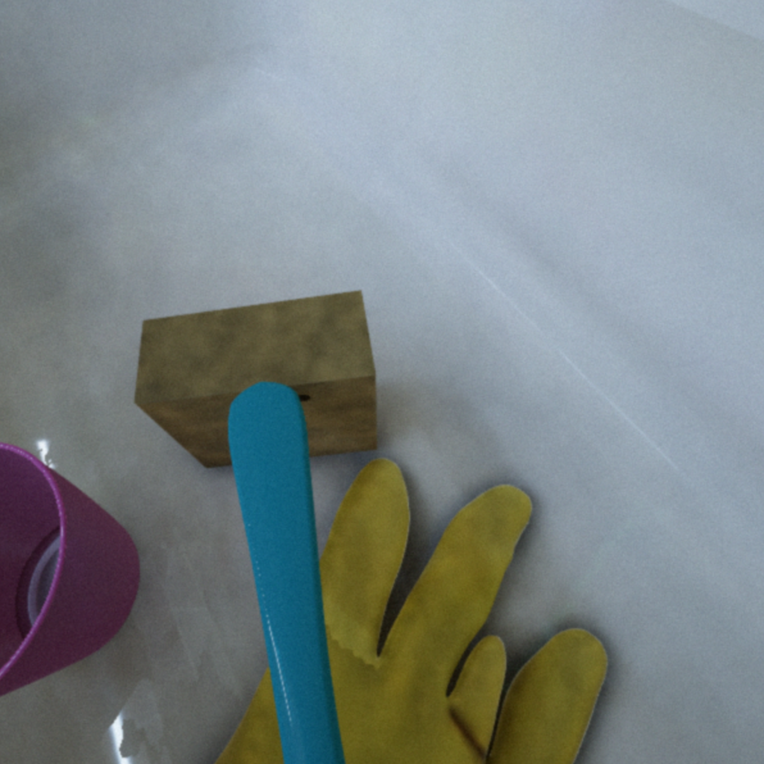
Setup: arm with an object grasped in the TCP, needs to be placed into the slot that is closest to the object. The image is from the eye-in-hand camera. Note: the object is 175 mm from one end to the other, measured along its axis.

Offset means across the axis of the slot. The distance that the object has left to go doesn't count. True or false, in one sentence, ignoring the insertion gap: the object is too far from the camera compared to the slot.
False, it is not too far from the camera.
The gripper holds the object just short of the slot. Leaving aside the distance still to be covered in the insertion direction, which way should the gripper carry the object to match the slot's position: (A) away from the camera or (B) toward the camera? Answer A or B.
A
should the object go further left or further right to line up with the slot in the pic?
further right
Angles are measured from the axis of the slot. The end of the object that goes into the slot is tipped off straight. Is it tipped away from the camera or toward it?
away
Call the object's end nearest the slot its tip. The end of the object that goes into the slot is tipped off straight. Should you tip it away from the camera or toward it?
toward
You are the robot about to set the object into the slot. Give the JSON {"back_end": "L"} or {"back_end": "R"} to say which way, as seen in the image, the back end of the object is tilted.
{"back_end": "R"}
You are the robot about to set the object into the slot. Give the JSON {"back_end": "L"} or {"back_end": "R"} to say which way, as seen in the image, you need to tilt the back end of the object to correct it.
{"back_end": "L"}
